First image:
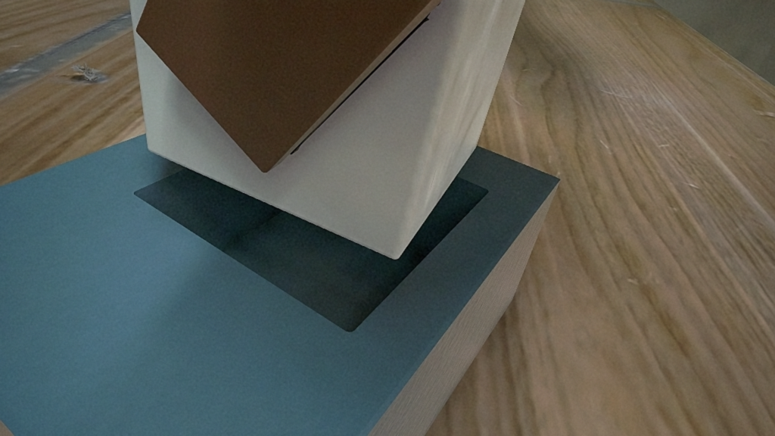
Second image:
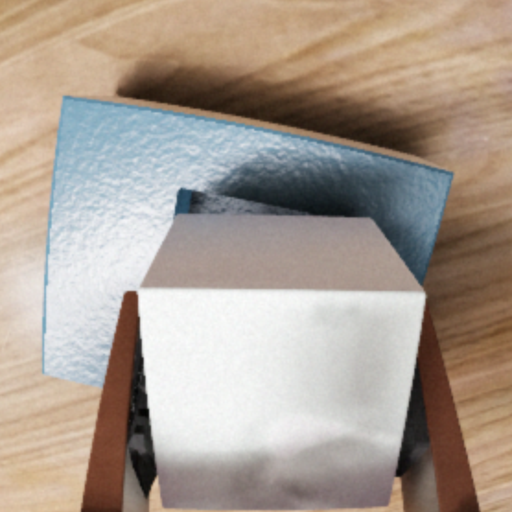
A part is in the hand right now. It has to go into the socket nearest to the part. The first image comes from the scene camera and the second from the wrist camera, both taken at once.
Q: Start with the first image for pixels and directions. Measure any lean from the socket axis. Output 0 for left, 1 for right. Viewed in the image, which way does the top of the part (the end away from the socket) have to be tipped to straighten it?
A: 0
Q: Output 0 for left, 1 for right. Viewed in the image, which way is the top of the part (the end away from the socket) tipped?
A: 1
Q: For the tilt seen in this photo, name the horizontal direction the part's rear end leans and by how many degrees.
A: Right, 4°
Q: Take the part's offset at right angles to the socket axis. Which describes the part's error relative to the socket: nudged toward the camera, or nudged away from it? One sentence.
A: It's nudged away from the camera.
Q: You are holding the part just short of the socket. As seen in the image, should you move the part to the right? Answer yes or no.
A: No
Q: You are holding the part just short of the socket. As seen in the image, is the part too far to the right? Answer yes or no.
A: Yes
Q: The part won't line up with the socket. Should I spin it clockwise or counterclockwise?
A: Spin it 10° clockwise.
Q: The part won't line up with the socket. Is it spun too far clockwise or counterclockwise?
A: It's spun 10° too far counterclockwise.
